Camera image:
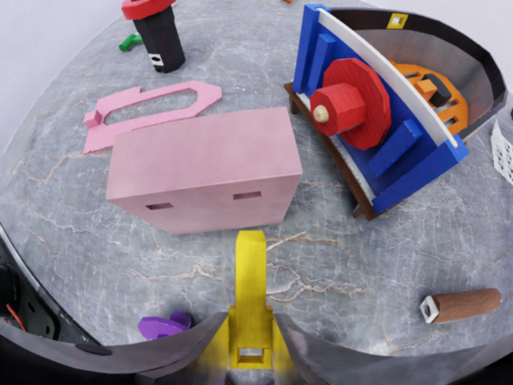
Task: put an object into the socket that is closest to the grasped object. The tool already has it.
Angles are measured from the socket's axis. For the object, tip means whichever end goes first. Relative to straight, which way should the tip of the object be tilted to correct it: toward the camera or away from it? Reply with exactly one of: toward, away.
away

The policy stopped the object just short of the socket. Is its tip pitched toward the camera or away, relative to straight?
Its tip is pitched toward the camera.

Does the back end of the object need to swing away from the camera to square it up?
No

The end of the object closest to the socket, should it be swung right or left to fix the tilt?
It should be swung left.

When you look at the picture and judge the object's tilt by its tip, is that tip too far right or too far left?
The tip is too far right.

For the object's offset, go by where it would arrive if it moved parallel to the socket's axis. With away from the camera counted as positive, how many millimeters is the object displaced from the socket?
-3.9 mm
